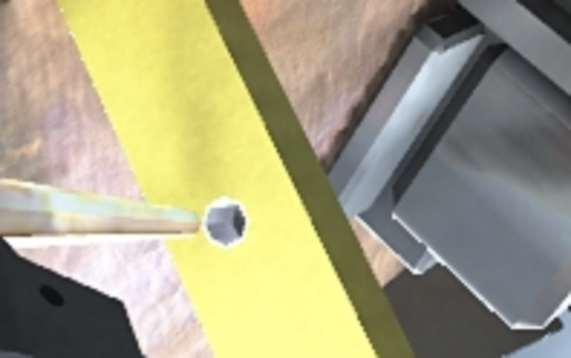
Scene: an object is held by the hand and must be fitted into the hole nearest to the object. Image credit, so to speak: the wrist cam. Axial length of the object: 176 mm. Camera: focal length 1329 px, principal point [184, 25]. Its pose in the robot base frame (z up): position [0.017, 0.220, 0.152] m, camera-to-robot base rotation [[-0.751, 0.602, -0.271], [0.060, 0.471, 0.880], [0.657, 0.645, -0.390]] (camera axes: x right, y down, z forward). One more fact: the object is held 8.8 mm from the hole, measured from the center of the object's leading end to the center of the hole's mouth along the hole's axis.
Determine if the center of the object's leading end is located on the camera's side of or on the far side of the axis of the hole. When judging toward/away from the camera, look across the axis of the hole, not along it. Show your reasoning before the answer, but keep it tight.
Leading end at [189, 223], hole at [225, 222]
Gap along the axis ≈ 8.8 mm
Pushed straight in, it lands at [206, 222]
Its miss has a component of 19.3 px away from the camera
Scale that way ≈ 4.16 px/mm
Offset = 19.3 / 4.16 = 4.6 mm
So: far side
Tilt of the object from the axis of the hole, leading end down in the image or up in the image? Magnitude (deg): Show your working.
Leading end at [189, 223]
50 mm back along its center line: [45, 215]
If it were straight, that would be at [70, 232]
The difference has a component of 19.1 px up in the image
At about 5.57 px/mm, that's 19.1 / 5.57 = 3.4 mm
Its back end leans asin(3.4 / 50) = 4° that way, so its leading end points down in the image
So: 4° down
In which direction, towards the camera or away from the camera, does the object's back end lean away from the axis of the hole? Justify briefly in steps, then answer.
Leading end at [189, 223]
50 mm back along its center line: [45, 215]
If it were straight, that would be at [70, 232]
The difference has a component of 24.7 px away from the camera
At about 4.75 px/mm, that's 24.7 / 4.75 = 5.2 mm
Its back end leans asin(5.2 / 50) = 6° that way, so its leading end points towards the camera
So: away
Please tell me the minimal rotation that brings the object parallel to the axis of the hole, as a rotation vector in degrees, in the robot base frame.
[-6, -3, -2]
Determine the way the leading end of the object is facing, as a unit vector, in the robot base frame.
[-0.53, 0.84, 0.12]
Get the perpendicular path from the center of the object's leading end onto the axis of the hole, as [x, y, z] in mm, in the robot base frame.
[-2.8, -1.6, 3.4]
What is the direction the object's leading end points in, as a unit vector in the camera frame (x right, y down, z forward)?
[0.53, 0.16, 0.84]
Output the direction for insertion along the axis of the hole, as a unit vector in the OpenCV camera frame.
[0.43, 0.10, 0.90]
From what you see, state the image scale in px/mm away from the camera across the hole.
4.2
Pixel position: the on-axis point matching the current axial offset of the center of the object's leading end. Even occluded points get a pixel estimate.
[208, 224]
